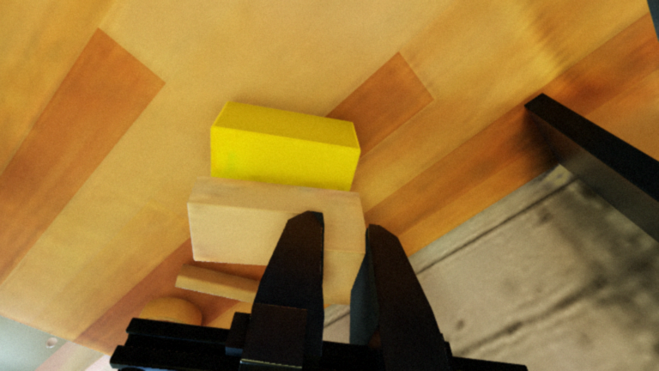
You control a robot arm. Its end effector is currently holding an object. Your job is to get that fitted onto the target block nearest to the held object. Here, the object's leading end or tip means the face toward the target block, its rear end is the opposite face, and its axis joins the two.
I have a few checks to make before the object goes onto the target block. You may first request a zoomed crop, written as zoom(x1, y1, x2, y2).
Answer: zoom(170, 70, 450, 350)
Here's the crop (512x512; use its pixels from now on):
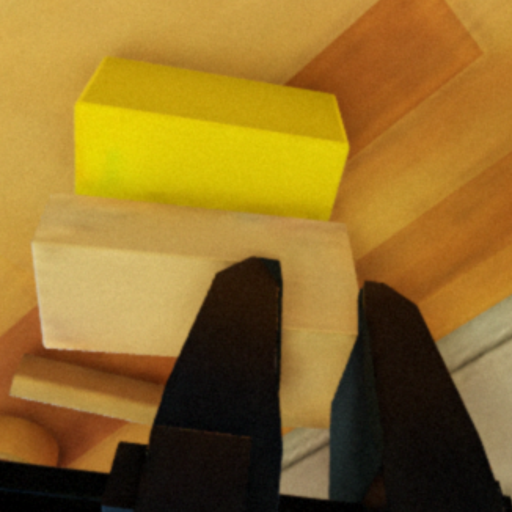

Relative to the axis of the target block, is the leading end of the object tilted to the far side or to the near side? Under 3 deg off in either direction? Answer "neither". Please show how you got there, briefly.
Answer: If it were straight, the object would be seen about 39° from end-on
It's seen about 44° from end-on
Its rear end leans 44 - 39 = 5° to the far side, so its leading end points to the near side
So: near side

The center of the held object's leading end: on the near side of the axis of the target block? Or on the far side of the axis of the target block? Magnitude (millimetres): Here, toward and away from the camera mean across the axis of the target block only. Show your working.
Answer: Leading end at (198, 259), target block at (209, 181)
Gap along the axis ≈ 18.4 mm
Pushed straight on, it lands at (205, 210)
Its miss has a component of 29.9 px to the far side
Scale that way ≈ 3.62 px/mm
Offset = 29.9 / 3.62 = 8.3 mm
So: 8.3 mm to the far side

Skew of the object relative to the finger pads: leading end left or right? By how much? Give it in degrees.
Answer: 5 deg left

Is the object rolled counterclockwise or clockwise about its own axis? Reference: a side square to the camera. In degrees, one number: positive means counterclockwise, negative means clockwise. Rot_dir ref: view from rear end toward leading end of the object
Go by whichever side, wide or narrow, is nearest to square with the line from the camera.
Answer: -1

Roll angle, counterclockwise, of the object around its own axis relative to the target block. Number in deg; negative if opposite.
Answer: 1

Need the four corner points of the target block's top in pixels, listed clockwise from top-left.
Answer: (72, 101), (352, 145), (322, 247), (72, 215)

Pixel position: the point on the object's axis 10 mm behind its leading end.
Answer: (195, 295)

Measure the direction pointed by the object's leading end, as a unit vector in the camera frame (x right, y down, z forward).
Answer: [-0.05, -0.63, 0.78]

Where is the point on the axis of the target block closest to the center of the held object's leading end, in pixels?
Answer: (203, 228)

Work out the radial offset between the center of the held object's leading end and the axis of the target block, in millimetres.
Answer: 8.3
